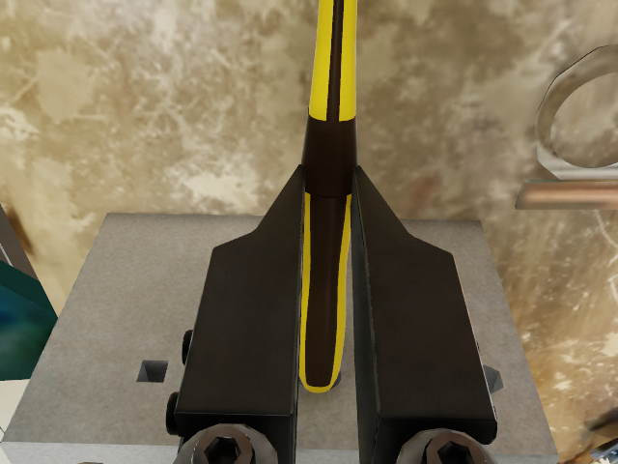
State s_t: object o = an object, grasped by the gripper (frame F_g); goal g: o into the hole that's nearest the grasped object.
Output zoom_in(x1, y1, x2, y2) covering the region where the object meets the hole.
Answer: zoom_in(190, 264, 390, 464)
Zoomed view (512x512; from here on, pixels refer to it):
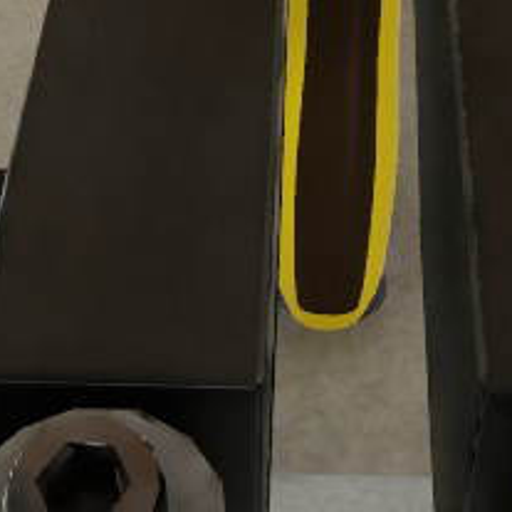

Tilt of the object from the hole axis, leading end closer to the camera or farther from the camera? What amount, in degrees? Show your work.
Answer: Leading end at [326, 319]
30 mm back along its center line: [336, 115]
If it were straight, that would be at [333, 120]
The difference has a component of 5.1 px farther from the camera
At about 8.26 px/mm, that's 5.1 / 8.26 = 0.6 mm
Its rear end leans asin(0.6 / 30) = 1° that way, so its leading end points closer to the camera
Answer: closer, 1 deg

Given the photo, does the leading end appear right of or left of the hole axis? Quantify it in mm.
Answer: left, 0.2 mm

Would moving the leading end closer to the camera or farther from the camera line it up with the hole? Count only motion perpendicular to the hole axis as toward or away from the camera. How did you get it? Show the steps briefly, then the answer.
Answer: Leading end at [326, 319], hole at [329, 284]
Gap along the axis ≈ 0.9 mm
Pushed straight in, it lands at [325, 324]
Its miss has a component of 40.8 px closer to the camera
Scale that way ≈ 8.04 px/mm
Offset = 40.8 / 8.04 = 5.1 mm
Answer: farther

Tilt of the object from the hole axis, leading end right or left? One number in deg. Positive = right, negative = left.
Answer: -1

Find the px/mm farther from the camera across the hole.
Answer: 7.8

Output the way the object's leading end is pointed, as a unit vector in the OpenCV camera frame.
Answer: [-0.02, 0.78, 0.62]

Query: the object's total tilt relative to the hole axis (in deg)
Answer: 1 deg
